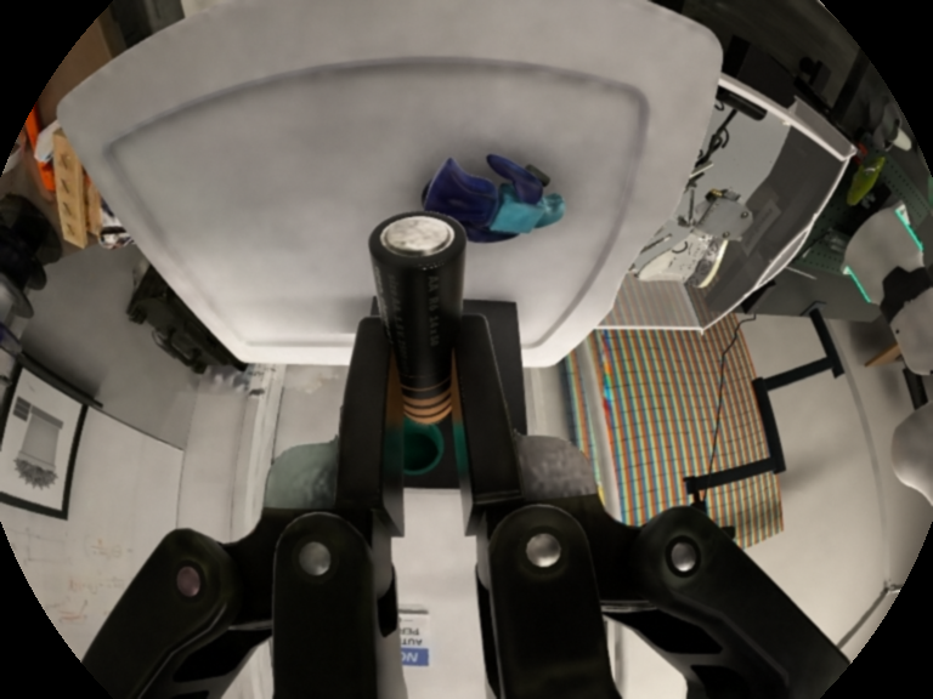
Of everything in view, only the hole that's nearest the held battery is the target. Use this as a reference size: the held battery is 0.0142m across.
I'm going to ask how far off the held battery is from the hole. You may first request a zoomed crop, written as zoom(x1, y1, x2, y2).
zoom(240, 200, 550, 510)
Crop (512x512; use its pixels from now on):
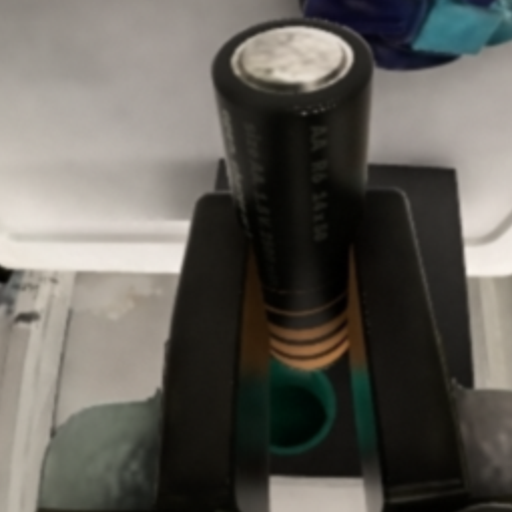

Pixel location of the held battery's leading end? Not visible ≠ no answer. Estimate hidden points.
(309, 334)

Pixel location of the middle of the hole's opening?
(285, 404)

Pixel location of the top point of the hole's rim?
(287, 362)

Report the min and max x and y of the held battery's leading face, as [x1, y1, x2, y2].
[266, 297, 352, 374]

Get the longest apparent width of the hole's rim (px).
88 px

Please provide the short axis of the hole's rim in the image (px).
85 px

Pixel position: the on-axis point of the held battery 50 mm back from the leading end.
(291, 60)

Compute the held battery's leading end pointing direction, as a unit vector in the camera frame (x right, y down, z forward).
[-0.06, 0.59, 0.81]

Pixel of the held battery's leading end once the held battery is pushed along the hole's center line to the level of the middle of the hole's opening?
(311, 380)

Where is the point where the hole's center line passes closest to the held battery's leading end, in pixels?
(275, 365)

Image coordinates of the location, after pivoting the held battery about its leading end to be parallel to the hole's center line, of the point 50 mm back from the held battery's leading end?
(306, 119)

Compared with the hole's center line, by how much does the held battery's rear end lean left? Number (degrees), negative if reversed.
2

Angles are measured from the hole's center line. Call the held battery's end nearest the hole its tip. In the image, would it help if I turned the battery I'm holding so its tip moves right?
No

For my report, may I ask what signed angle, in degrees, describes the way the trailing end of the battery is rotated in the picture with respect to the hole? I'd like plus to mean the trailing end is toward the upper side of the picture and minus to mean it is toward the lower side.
+8°

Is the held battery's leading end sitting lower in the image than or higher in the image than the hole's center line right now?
Higher

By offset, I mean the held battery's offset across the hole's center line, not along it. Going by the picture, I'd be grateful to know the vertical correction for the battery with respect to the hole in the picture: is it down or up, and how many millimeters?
Down, 5 mm
